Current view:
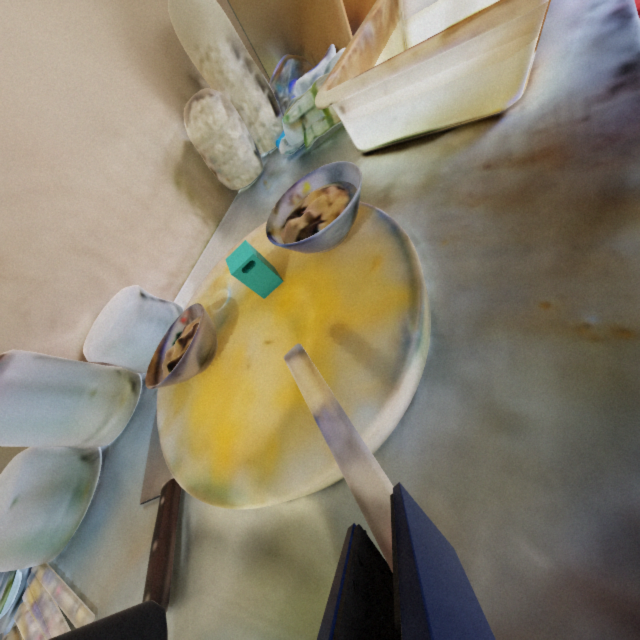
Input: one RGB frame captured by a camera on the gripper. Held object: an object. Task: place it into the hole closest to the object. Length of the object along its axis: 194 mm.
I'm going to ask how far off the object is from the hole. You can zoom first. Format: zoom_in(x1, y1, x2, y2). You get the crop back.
zoom_in(110, 230, 380, 500)
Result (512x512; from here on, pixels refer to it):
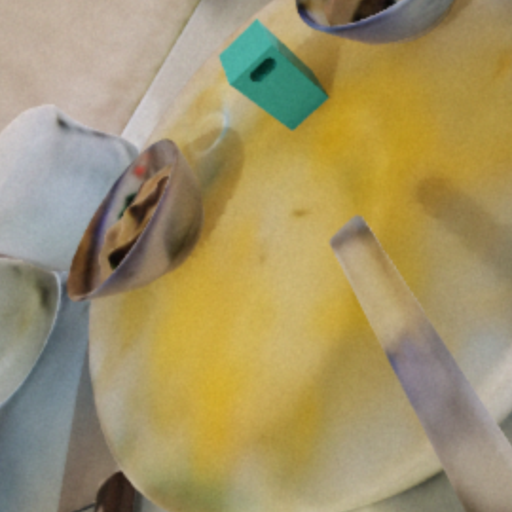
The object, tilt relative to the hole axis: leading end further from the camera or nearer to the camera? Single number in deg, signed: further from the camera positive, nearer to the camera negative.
9
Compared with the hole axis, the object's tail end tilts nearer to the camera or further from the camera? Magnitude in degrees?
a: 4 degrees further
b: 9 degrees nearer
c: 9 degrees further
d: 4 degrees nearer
b
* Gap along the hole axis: 152 mm
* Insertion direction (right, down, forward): [-0.44, -0.63, 0.64]
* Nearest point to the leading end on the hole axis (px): (347, 241)
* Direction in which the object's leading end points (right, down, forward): [-0.44, -0.50, 0.75]
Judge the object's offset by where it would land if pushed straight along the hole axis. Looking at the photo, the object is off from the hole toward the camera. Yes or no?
Yes
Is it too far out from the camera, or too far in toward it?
Too far in toward the camera, 7 mm.
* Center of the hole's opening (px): (263, 70)
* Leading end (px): (346, 231)
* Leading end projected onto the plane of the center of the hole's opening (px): (261, 61)
